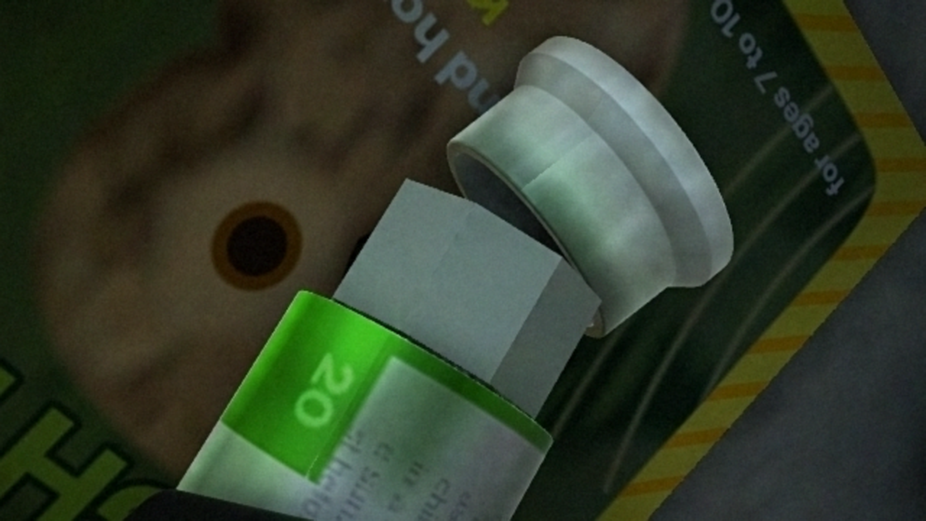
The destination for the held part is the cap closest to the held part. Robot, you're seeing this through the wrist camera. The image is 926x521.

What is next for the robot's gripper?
Tilt the held part's tail end 21.1° toward the top of the picture, pivoting on its leading end. Shift the held part 1.4 mm toward the bottom of the picture and 16.7 mm away from the viewer. Then slide it straight in.
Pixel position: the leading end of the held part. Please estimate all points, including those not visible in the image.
(496, 245)
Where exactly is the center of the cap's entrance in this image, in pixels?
(522, 241)
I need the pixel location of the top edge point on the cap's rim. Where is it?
(455, 155)
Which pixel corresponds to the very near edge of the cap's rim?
(543, 225)
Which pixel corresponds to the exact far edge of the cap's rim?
(505, 254)
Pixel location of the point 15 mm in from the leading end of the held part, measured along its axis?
(419, 375)
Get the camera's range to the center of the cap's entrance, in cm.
12.5 cm
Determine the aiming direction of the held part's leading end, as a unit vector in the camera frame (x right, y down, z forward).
[0.50, -0.84, 0.19]
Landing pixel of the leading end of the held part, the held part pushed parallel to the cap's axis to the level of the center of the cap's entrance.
(543, 209)
